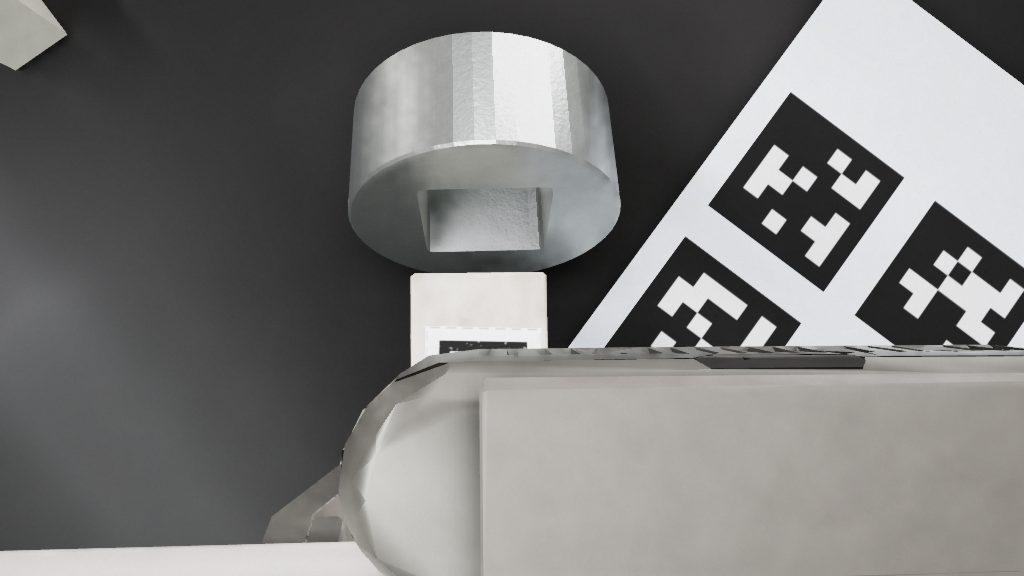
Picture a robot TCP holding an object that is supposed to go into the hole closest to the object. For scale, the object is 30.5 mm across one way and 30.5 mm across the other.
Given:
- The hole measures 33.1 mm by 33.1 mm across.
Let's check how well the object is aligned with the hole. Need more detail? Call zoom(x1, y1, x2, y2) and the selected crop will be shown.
zoom(320, 130, 650, 460)
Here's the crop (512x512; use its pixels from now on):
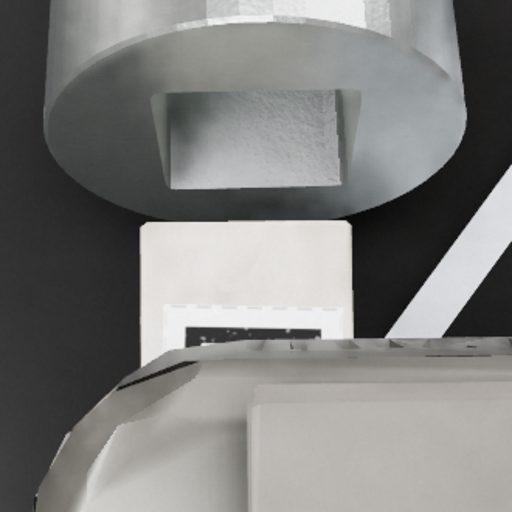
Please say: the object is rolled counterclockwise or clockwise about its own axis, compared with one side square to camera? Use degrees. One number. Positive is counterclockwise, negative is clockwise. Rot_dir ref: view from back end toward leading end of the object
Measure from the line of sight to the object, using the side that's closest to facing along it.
0
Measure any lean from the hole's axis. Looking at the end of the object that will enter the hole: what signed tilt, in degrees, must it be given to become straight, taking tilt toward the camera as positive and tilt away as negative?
-20°
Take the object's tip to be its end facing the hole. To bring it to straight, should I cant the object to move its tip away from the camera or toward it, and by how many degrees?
Tip away from the camera, 20°
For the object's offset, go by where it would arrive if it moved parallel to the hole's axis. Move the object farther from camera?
Yes
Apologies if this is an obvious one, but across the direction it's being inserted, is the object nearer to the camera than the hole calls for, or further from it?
nearer
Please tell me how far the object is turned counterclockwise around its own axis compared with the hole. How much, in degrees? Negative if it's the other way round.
-1
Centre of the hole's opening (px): (257, 143)
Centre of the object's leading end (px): (245, 229)
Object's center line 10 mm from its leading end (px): (246, 293)
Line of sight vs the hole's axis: 61°
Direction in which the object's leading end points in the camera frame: [-0.01, -1.00, 0.06]
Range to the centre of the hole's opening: 17.9 cm
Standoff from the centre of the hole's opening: 18.7 mm
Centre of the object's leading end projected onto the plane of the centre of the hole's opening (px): (242, 124)
